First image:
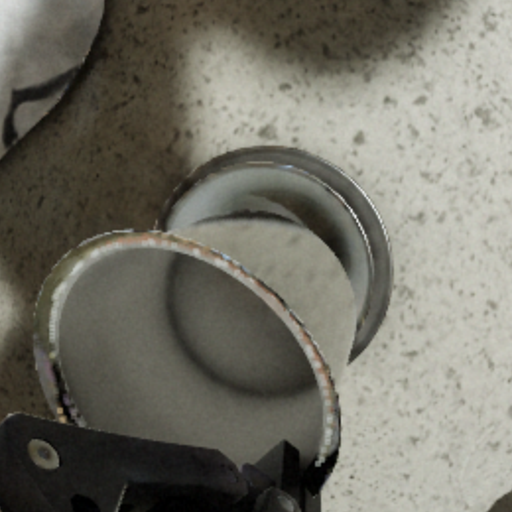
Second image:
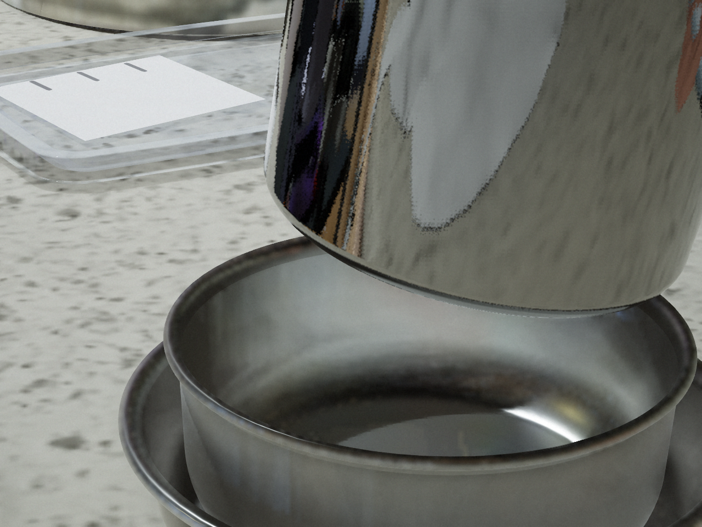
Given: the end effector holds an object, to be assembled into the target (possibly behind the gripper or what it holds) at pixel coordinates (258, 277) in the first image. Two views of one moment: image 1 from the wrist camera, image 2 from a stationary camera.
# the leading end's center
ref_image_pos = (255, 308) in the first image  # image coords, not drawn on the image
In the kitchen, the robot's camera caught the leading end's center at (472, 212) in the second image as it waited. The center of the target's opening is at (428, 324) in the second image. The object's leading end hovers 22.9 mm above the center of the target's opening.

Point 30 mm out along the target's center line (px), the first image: (242, 289)
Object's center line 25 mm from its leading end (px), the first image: (233, 331)
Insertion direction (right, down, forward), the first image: [0.22, 0.00, 0.98]
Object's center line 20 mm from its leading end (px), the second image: (494, 125)
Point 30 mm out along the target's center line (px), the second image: (434, 191)
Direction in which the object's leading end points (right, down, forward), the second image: [-0.19, 0.87, 0.46]
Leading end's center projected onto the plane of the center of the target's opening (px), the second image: (466, 311)
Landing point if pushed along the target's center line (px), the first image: (265, 297)
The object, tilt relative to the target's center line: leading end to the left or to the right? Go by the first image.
Right
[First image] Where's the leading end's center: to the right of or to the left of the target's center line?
Right
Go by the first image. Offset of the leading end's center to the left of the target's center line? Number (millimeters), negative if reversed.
-3.8
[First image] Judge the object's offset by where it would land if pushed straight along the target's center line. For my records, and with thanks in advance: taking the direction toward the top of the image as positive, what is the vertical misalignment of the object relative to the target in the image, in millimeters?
-10.2 mm
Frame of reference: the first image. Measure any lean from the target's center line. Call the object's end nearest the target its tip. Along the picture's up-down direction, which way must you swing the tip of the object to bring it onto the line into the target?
Downward
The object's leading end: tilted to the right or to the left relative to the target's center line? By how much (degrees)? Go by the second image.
10 degrees left
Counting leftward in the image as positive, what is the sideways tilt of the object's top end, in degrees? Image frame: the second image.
-10°
